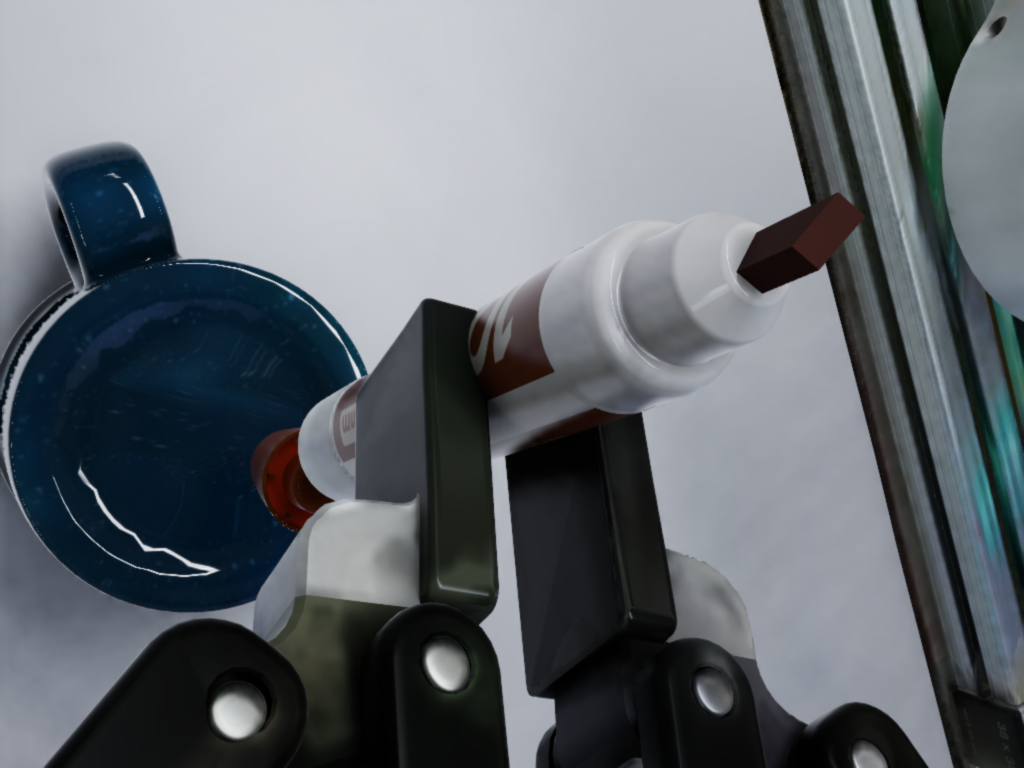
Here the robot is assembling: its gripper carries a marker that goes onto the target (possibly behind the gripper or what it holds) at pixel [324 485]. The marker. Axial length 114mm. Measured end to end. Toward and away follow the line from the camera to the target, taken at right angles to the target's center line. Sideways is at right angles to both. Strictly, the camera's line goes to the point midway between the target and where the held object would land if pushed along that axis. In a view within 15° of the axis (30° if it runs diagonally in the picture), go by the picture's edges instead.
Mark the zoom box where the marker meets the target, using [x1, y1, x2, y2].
[240, 310, 470, 540]
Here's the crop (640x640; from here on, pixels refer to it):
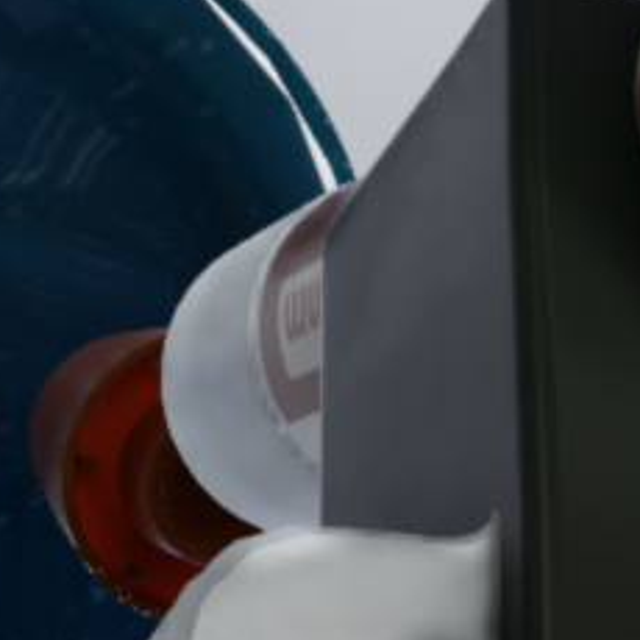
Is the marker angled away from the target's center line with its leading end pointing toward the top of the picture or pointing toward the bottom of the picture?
down
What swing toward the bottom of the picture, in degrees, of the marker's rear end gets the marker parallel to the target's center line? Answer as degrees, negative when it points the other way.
14
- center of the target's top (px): (235, 487)
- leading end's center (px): (310, 384)
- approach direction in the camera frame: [-0.40, -0.04, 0.91]
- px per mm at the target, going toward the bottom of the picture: 16.6
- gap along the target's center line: 10.8 mm
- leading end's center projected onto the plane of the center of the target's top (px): (261, 368)
